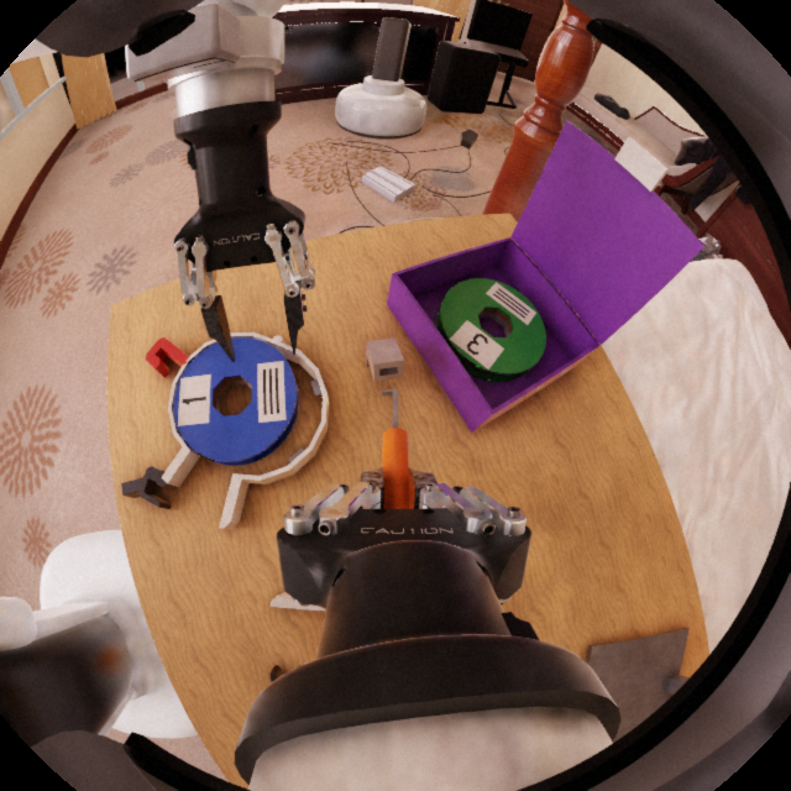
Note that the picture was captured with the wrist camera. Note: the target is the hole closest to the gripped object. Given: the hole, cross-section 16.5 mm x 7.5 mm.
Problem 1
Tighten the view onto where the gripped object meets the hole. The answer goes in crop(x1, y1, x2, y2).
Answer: crop(330, 330, 460, 460)
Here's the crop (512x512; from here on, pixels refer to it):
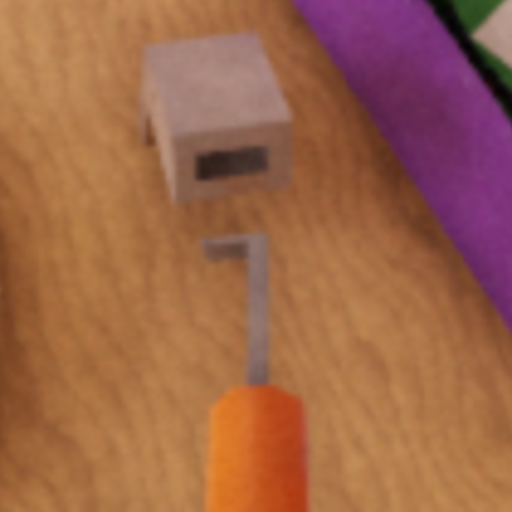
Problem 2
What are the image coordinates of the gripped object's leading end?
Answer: (235, 243)
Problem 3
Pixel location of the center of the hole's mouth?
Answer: (232, 163)
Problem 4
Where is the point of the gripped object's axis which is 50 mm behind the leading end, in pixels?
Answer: (231, 419)
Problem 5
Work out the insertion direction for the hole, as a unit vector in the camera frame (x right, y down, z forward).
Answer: [-0.22, -0.64, 0.74]
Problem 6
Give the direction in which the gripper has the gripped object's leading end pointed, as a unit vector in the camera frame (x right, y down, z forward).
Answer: [0.00, -0.65, 0.76]
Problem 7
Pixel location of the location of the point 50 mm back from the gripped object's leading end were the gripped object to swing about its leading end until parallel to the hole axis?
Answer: (292, 417)
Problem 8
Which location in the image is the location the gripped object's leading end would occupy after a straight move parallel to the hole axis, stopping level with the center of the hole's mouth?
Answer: (211, 171)
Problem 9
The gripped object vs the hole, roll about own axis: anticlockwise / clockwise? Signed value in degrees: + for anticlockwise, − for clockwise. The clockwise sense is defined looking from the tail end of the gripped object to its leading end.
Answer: 6.8
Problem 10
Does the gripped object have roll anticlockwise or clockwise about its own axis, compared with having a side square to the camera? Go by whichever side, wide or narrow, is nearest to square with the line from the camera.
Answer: Anticlockwise
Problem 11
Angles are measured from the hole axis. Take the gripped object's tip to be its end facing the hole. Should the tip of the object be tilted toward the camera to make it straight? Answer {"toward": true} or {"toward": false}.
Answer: {"toward": true}
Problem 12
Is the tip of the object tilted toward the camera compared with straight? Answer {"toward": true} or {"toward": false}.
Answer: {"toward": false}
